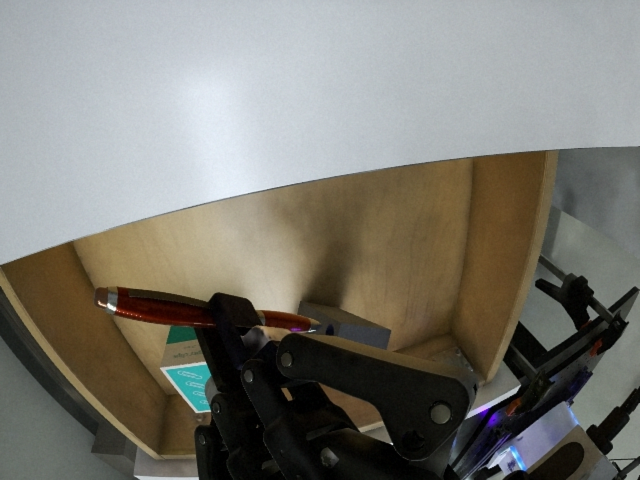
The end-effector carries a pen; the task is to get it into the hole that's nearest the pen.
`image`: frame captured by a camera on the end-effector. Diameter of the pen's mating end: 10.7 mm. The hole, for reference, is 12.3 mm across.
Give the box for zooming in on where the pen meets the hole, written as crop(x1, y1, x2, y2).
crop(260, 260, 360, 360)
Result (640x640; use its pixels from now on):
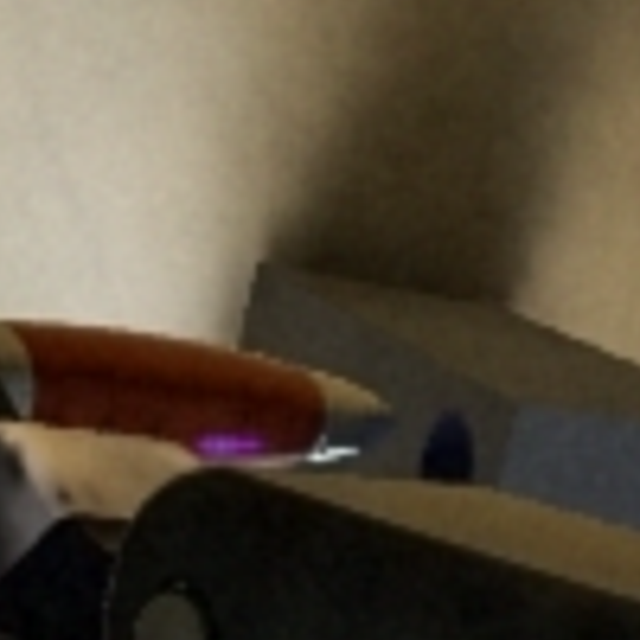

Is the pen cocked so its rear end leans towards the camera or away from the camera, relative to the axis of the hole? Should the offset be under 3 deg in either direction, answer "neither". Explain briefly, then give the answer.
If it were straight, the pen would be seen about 67° from end-on
It's seen about 37° from end-on
Its rear end leans 67 - 37 = 30° towards the camera, so its leading end points away from the camera
Answer: towards

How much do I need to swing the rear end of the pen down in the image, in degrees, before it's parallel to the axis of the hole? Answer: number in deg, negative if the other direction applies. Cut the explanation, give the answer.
-4
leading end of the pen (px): (382, 421)
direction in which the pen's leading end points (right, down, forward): [0.60, 0.25, 0.76]

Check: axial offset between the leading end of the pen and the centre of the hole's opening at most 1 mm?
no
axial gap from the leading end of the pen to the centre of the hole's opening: 8.9 mm
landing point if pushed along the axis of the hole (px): (460, 433)
